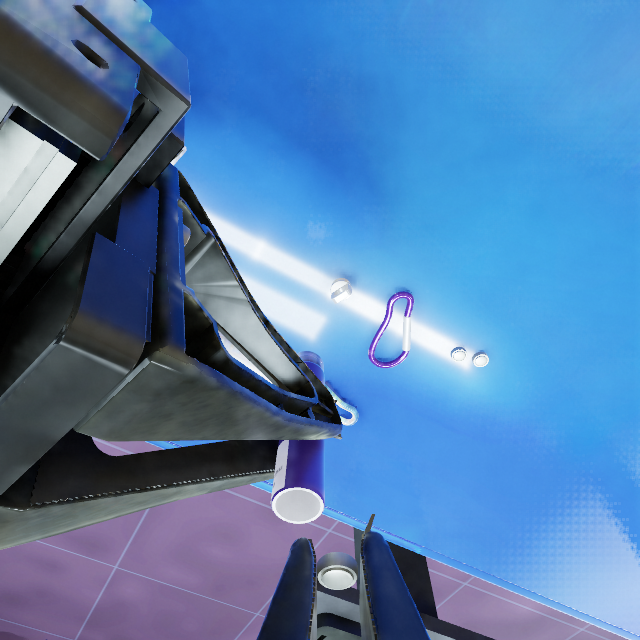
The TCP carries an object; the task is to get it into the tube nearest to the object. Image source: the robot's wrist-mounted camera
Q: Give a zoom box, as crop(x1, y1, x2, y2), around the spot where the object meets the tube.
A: crop(270, 460, 450, 640)
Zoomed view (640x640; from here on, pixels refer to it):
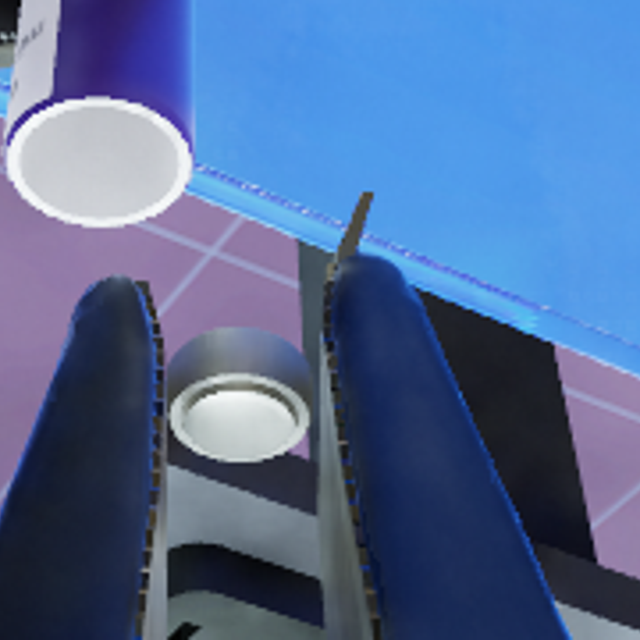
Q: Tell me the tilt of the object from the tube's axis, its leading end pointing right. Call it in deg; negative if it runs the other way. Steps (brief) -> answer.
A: Leading end at (238,371)
10 mm back along its center line: (240,541)
If it were straight, that would be at (241,542)
The difference has a component of 0.6 px left
At about 18.15 px/mm, that's 0.6 / 18.15 = 0.0 mm
Its back end leans asin(0.0 / 10) = 0° that way
So: 0
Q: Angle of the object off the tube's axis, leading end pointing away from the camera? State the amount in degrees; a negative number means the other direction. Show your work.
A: If it were straight, the object would be seen about 56° from end-on
It's seen about 56° from end-on
Its back end leans 56 - 56 = 0°
So: 0
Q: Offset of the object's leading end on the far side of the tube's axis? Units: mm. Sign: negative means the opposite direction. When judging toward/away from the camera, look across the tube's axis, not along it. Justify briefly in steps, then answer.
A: Leading end at (238,371), tube at (99,162)
Gap along the axis ≈ 12.5 mm
Pushed straight in, it lands at (236,195)
Its miss has a component of 28.5 px away from the camera
Scale that way ≈ 10.22 px/mm
Offset = 28.5 / 10.22 = 2.8 mm
So: 2.8
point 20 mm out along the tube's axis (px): (76,460)
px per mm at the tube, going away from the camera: 10.3
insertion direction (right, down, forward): [0.02, -0.47, 0.88]
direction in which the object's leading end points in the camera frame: [0.02, -0.46, 0.89]
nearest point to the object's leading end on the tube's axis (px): (86,336)
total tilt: 1°
